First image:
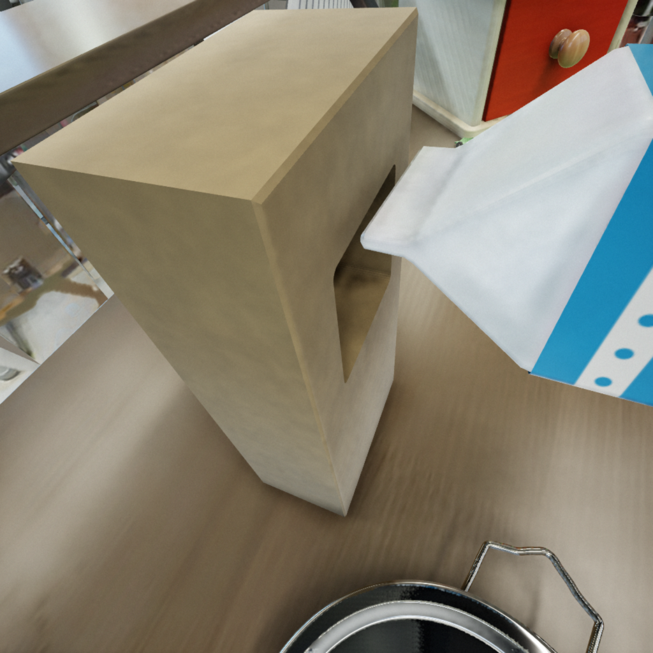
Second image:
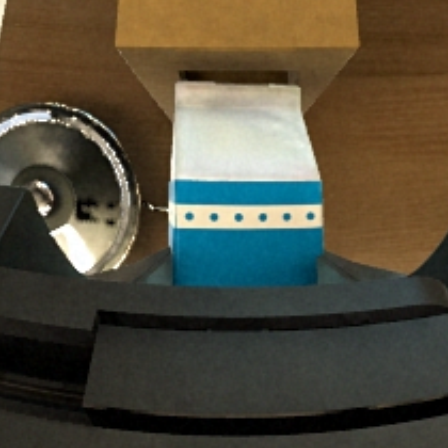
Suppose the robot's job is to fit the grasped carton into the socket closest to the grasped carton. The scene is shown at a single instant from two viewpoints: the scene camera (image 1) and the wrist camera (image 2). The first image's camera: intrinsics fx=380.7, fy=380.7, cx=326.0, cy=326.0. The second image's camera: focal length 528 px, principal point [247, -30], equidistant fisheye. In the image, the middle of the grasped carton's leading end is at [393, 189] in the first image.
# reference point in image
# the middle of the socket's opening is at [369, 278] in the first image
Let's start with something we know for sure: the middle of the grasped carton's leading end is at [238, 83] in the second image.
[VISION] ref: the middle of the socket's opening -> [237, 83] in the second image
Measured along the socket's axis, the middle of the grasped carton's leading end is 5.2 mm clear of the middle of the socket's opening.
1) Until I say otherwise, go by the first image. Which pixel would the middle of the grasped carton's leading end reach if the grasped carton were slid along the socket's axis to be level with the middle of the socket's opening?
[367, 185]
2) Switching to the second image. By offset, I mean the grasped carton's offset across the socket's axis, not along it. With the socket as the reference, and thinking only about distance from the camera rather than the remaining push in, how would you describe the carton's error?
Closer to the camera than the target
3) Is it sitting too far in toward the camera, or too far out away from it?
Too far in toward the camera
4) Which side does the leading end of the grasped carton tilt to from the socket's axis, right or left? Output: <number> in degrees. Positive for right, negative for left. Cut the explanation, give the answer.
0.3
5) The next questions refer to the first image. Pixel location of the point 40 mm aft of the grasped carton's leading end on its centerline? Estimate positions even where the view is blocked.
[644, 224]
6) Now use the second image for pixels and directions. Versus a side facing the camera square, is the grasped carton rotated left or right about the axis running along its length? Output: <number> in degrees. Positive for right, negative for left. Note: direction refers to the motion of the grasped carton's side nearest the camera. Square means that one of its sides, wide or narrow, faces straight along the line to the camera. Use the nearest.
8.0
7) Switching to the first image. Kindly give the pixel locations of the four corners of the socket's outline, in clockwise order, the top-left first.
[395, 159], [391, 278], [345, 386], [330, 277]
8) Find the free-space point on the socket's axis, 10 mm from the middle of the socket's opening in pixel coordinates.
[409, 287]
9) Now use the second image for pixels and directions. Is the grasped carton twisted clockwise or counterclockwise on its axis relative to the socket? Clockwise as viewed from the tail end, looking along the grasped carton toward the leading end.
clockwise
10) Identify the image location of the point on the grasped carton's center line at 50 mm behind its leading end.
[239, 248]
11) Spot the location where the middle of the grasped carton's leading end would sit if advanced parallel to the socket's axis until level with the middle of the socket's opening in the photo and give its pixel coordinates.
[238, 66]
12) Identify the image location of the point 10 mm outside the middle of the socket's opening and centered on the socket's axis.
[238, 111]
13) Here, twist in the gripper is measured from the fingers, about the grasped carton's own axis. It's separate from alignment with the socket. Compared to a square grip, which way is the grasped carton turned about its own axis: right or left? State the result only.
right
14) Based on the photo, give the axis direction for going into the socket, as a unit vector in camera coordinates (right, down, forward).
[-0.01, -0.91, 0.41]
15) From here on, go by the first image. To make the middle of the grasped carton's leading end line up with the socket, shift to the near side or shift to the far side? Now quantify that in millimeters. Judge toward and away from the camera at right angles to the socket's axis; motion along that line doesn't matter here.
far side, 16.4 mm
